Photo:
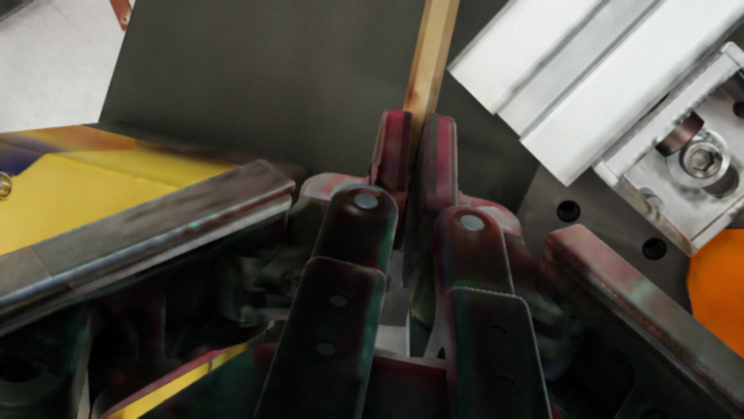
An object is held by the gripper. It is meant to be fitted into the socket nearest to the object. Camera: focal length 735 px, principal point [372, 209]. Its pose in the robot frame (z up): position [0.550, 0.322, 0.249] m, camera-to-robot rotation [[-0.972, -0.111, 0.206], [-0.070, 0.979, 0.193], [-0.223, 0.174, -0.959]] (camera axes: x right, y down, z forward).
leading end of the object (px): [389, 247]
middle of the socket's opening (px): [380, 282]
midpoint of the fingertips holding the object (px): [411, 147]
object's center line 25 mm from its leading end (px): [411, 144]
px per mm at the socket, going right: 4.3
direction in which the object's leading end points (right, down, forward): [-0.20, 0.96, 0.21]
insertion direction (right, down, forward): [-0.21, 0.86, 0.47]
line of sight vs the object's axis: 75.5 deg
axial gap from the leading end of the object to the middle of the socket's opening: 4.7 mm
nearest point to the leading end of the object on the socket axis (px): [384, 265]
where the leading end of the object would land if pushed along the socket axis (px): [384, 263]
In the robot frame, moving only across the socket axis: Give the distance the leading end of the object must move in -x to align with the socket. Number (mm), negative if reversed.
0.8
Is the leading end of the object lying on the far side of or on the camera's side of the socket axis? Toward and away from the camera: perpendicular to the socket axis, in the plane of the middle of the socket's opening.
far side
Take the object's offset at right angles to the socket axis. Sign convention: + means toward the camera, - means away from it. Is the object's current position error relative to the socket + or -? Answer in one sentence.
The error is -.
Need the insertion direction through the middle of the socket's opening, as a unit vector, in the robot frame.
[0.21, 0.95, -0.25]
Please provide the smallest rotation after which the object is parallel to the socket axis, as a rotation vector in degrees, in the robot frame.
[-15, 2, -5]
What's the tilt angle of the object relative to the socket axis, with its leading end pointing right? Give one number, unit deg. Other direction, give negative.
2.5
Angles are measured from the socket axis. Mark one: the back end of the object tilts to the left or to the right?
left
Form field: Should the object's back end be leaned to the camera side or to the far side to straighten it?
The back end should be leaned 15.7° to the camera side.
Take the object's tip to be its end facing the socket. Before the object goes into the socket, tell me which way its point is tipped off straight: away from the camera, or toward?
Toward
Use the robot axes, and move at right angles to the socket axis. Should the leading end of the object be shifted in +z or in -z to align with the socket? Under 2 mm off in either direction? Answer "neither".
+z
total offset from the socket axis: 8.6 mm
